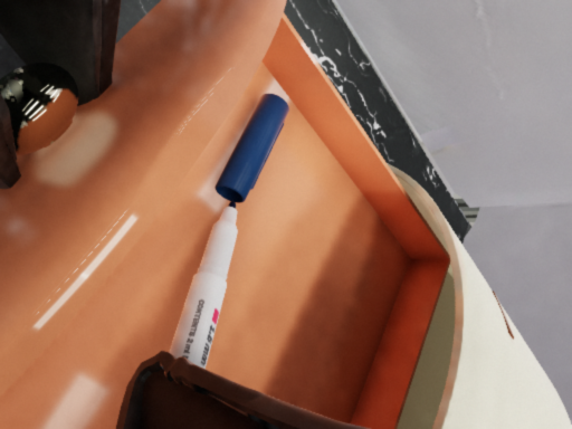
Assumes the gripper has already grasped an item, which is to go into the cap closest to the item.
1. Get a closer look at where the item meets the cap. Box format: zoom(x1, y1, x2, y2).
zoom(180, 160, 300, 280)
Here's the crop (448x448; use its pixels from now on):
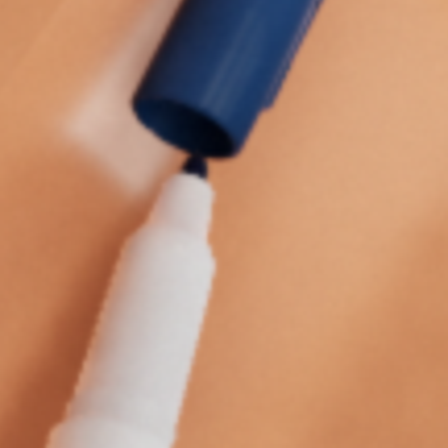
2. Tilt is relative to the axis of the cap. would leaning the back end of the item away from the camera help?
yes
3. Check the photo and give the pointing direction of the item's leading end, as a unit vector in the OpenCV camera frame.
[0.13, -0.72, 0.68]
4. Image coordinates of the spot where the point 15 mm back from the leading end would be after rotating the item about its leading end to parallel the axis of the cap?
(126, 300)
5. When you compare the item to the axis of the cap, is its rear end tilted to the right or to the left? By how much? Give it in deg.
Right, 7 deg
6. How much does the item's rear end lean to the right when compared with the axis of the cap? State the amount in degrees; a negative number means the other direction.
+7
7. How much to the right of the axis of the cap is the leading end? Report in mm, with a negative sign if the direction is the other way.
+2.2
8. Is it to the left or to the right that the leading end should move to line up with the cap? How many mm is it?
Left, 2.2 mm
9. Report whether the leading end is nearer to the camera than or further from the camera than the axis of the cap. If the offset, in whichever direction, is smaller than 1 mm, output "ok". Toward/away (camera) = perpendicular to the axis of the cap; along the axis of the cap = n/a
Nearer
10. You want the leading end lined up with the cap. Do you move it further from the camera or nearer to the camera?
Further
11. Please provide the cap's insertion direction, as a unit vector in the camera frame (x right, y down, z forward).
[0.37, -0.84, 0.41]
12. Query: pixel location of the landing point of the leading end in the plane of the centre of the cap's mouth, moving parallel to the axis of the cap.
(210, 131)
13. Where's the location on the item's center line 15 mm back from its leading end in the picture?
(162, 281)
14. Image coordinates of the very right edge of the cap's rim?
(233, 152)
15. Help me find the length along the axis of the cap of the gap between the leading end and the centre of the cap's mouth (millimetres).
2.6 mm
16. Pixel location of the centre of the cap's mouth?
(184, 128)
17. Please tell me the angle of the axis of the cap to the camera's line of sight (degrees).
67 deg
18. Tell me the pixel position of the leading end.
(198, 155)
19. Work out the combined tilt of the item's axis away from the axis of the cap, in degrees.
22 deg
